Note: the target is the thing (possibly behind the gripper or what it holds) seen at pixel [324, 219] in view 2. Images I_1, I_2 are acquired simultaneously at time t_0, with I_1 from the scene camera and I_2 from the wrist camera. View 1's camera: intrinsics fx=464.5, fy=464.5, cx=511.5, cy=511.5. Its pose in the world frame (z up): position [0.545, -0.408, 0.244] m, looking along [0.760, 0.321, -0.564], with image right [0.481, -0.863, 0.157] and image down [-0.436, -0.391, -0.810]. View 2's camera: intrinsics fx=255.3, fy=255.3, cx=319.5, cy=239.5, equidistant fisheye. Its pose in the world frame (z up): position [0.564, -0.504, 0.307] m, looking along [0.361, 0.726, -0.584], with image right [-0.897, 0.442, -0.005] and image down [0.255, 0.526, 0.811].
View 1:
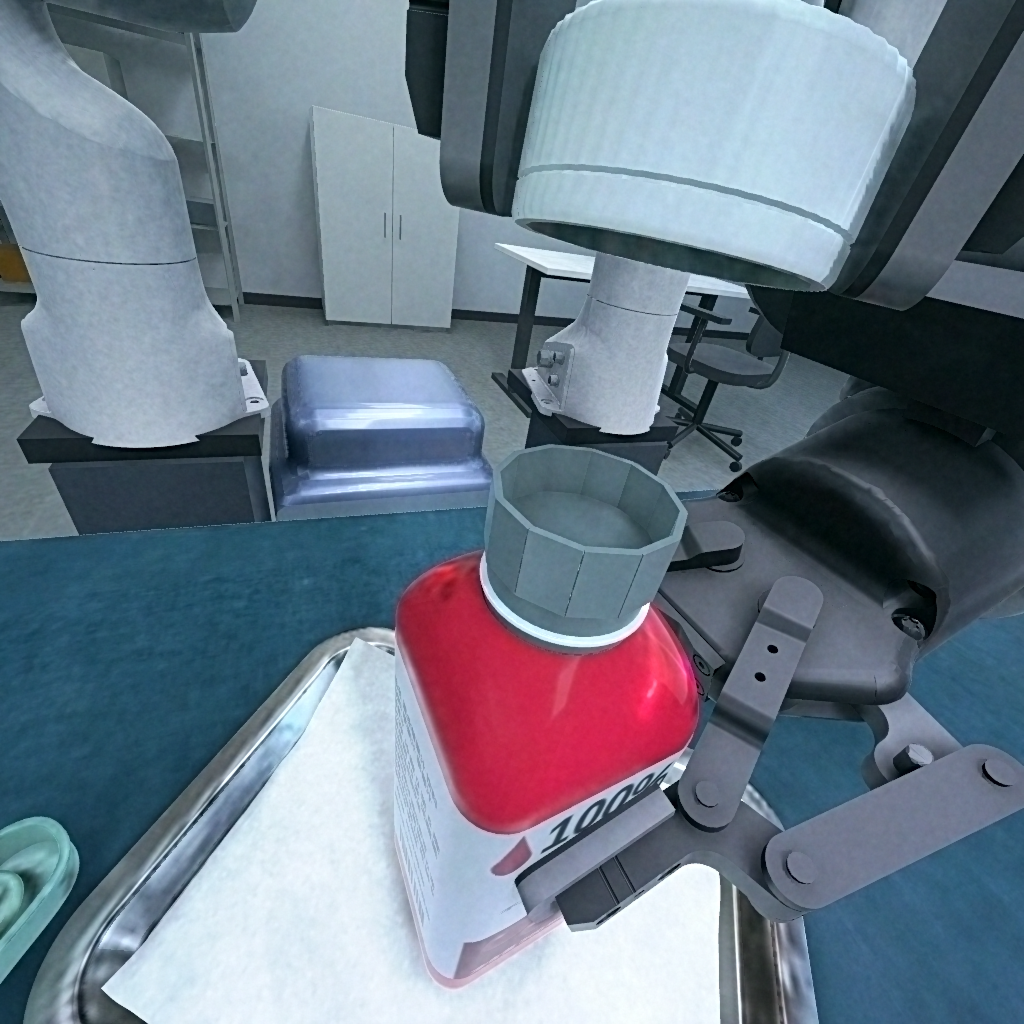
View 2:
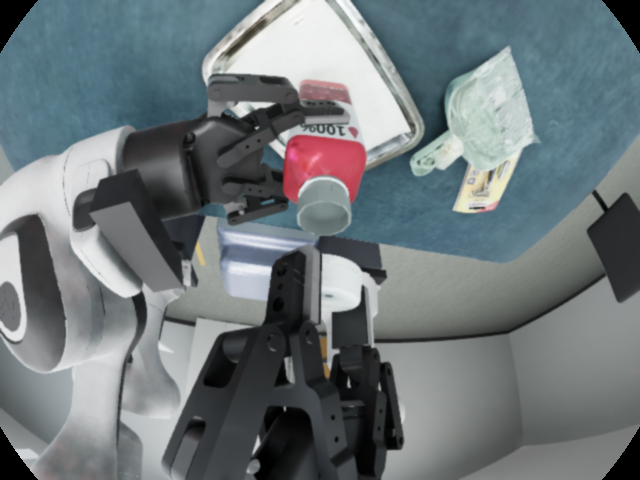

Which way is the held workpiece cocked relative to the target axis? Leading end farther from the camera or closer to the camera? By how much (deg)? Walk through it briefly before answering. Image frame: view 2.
Leading end at [324, 271]
10 mm back along its center line: [322, 288]
If it were straight, that would be at [324, 287]
The difference has a component of 0.6 px farther from the camera
At about 0.79 px/mm, that's 0.6 / 0.79 = 0.8 mm
Its rear end leans asin(0.8 / 10) = 5° that way, so its leading end points closer to the camera
Answer: closer, 5°

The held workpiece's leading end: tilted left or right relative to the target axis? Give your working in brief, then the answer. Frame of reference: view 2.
Leading end at [324, 271]
10 mm back along its center line: [322, 288]
If it were straight, that would be at [324, 287]
The difference has a component of 2.1 px left
At about 1.88 px/mm, that's 2.1 / 1.88 = 1.1 mm
Its rear end leans asin(1.1 / 10) = 6° that way, so its leading end points right
Answer: right

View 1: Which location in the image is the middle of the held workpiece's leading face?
[661, 256]

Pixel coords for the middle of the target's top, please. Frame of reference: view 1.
[589, 490]

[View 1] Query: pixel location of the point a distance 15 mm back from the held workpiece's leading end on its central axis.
[706, 114]

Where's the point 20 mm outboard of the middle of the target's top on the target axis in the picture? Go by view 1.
[622, 381]

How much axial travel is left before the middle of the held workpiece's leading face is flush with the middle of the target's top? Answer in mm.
37.2 mm

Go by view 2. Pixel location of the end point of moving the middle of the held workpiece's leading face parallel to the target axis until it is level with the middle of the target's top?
[324, 219]

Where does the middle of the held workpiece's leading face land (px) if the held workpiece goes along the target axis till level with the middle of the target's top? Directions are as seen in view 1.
[590, 491]

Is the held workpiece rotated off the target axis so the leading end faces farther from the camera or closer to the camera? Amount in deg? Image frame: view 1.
closer, 8°

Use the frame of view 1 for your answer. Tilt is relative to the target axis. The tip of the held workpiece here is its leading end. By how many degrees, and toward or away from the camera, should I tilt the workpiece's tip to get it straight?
8 degrees, away from the camera.
